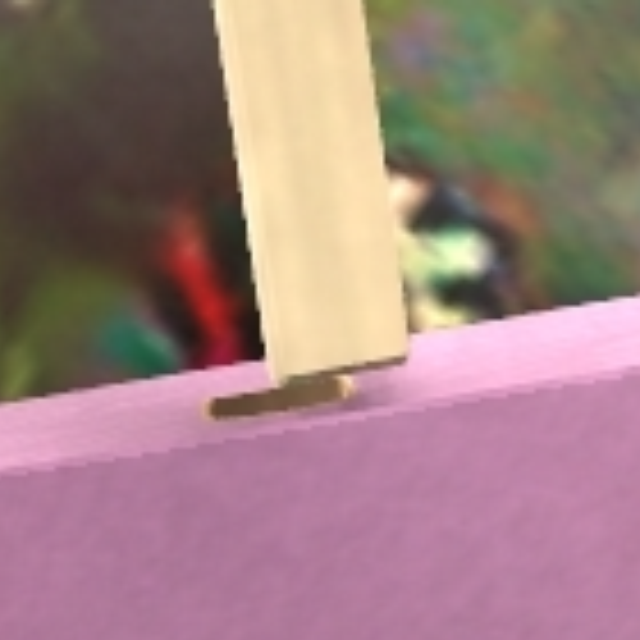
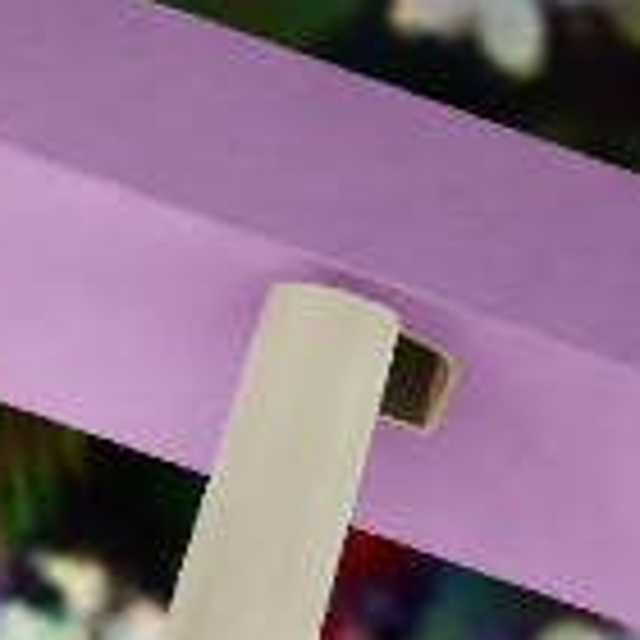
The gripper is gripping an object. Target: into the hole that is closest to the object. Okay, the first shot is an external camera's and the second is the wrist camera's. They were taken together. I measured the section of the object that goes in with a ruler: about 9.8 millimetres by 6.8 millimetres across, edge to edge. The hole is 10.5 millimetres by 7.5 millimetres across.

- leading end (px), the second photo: (332, 314)

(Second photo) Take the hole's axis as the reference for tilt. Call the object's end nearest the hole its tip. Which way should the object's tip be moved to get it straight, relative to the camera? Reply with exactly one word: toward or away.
away

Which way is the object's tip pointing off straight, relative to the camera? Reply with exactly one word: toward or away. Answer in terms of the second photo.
toward

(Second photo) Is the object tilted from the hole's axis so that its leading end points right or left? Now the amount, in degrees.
0°
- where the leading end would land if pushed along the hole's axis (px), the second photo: (336, 298)
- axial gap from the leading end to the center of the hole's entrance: 2 mm
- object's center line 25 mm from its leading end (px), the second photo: (259, 579)
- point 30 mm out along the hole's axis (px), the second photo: (315, 629)

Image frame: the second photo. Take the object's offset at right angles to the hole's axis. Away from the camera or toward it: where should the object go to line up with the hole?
Away from it

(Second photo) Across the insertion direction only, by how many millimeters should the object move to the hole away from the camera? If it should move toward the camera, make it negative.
+5 mm
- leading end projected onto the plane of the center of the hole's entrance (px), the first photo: (345, 404)
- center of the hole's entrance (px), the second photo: (376, 369)
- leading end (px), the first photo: (342, 375)
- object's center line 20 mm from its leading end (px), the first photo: (298, 92)
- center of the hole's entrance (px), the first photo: (277, 399)
